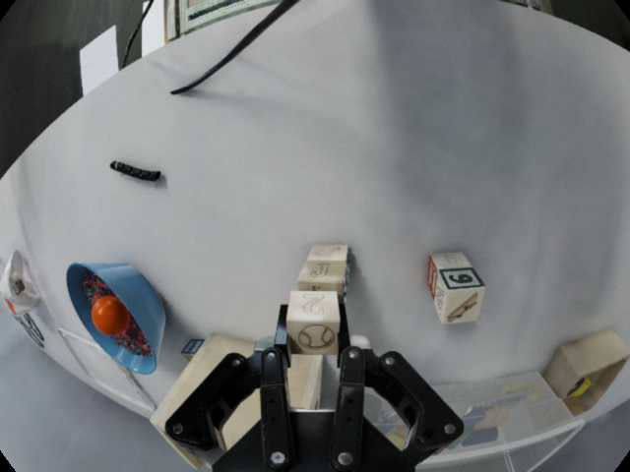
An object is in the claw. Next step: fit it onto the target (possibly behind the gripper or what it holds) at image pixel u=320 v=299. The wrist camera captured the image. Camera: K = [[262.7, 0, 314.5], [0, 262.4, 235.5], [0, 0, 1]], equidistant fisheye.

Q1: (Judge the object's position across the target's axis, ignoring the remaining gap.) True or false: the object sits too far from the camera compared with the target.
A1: True
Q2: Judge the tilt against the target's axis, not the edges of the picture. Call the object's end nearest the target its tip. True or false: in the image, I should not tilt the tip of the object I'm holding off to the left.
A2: True
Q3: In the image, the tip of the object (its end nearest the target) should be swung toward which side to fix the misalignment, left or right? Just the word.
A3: right
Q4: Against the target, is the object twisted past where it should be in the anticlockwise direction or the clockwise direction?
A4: clockwise
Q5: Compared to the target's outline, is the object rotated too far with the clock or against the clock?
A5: with
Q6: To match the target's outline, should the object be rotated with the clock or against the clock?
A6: against
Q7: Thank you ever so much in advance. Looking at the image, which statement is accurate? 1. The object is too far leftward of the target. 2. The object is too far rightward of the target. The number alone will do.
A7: 1
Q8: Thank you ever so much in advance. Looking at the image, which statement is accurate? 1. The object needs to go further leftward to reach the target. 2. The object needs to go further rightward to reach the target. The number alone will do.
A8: 2
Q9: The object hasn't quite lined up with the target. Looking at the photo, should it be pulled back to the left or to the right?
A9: It should be pulled back to the right.
